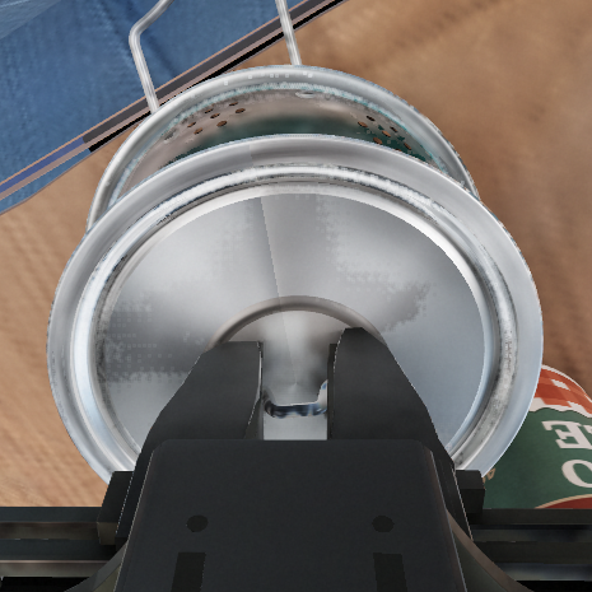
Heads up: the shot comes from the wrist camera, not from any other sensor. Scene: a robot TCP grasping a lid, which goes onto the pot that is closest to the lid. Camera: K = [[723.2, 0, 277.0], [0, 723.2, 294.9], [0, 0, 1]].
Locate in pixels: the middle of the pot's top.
(286, 277)
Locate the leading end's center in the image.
(295, 370)
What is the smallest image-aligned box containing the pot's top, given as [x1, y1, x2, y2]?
[83, 64, 490, 451]
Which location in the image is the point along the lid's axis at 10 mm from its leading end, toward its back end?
(297, 398)
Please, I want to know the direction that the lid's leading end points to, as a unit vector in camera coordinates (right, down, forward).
[-0.02, -0.47, 0.88]
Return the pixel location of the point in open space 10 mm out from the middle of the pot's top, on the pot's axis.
(286, 292)
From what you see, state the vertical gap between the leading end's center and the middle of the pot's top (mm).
34
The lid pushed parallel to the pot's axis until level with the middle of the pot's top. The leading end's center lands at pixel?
(291, 306)
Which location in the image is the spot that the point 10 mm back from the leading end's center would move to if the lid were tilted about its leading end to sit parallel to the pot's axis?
(296, 393)
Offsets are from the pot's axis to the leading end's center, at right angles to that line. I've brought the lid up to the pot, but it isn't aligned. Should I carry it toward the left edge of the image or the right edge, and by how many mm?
The left edge, 1 mm
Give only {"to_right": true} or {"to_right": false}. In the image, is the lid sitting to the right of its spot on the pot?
{"to_right": true}
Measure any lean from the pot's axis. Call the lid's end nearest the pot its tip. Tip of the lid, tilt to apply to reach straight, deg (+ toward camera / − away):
-7°
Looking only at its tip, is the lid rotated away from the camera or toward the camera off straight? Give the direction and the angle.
Toward the camera, 7°
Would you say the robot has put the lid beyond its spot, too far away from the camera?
Yes
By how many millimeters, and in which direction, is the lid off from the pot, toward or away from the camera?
8 mm away from the camera
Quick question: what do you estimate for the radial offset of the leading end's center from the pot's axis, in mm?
8
